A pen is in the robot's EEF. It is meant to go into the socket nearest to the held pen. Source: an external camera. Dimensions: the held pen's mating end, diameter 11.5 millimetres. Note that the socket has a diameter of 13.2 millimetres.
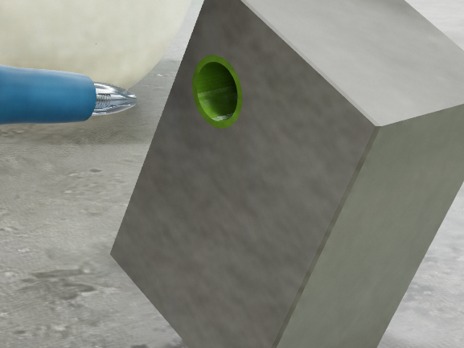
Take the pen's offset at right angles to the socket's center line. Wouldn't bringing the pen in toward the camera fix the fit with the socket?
No

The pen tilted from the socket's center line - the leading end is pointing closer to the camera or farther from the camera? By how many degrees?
Farther, 3.4°

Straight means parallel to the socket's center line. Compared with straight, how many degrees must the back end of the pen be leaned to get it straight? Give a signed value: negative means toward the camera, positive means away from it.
+3.4°

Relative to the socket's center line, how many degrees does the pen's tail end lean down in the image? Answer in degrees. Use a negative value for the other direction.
-10.9
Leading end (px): [132, 99]
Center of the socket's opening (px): [216, 91]
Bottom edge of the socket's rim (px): [223, 121]
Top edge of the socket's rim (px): [210, 62]
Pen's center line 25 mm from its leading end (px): [33, 95]
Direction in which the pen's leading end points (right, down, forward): [0.72, 0.05, 0.70]
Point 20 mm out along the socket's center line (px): [146, 107]
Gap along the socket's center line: 2.4 cm
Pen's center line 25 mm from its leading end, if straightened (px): [32, 120]
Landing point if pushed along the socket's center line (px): [218, 80]
